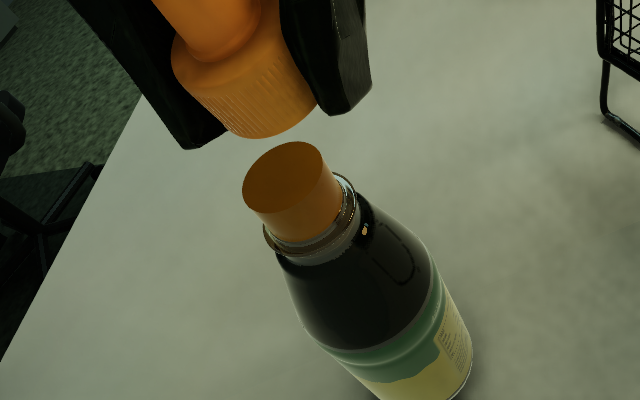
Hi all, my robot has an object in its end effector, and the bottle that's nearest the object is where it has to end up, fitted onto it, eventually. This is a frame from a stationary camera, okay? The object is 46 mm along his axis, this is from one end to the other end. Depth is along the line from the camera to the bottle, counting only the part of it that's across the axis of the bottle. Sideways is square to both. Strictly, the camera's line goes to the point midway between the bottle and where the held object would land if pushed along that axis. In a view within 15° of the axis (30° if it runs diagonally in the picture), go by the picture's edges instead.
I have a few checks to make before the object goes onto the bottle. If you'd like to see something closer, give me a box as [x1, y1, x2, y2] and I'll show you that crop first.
[130, 0, 520, 390]
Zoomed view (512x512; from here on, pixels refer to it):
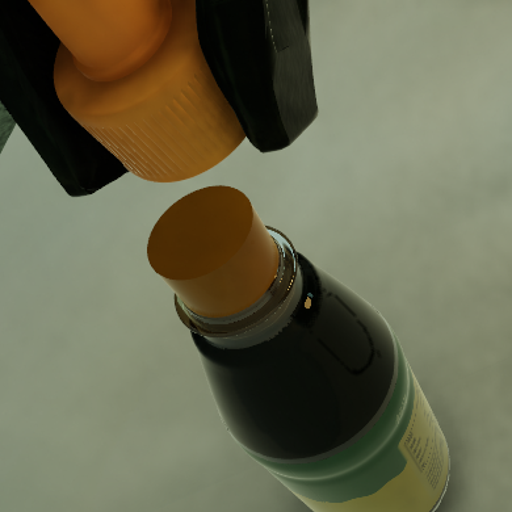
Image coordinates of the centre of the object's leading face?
x=188, y=106
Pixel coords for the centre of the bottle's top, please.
x=198, y=230
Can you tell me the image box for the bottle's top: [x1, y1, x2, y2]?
[147, 185, 252, 280]
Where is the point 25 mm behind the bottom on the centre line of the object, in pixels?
x=104, y=12
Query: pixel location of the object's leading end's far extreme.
x=153, y=62
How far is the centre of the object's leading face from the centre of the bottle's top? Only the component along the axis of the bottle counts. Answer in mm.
29 mm
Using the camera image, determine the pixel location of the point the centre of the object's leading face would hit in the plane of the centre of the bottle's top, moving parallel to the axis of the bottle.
x=250, y=205
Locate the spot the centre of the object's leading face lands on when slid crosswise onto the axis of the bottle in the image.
x=129, y=137
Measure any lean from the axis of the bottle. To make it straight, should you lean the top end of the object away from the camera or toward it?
away
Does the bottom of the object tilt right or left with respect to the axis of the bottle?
right
